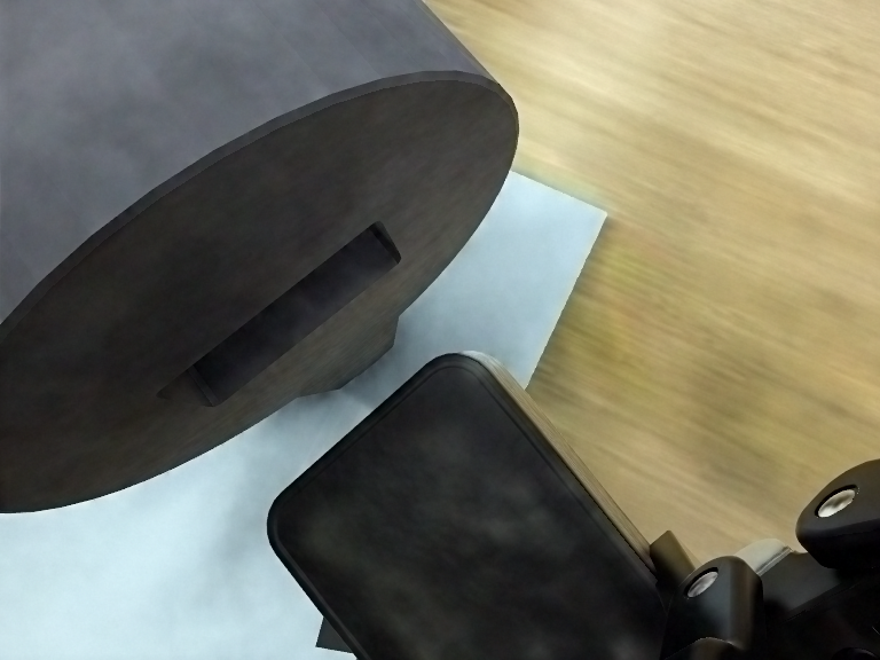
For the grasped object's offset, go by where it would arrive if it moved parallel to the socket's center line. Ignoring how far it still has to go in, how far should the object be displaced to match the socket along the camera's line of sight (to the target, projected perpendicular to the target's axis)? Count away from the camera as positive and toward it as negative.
+1.7 mm
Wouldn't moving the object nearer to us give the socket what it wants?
No
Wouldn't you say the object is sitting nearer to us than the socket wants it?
Yes
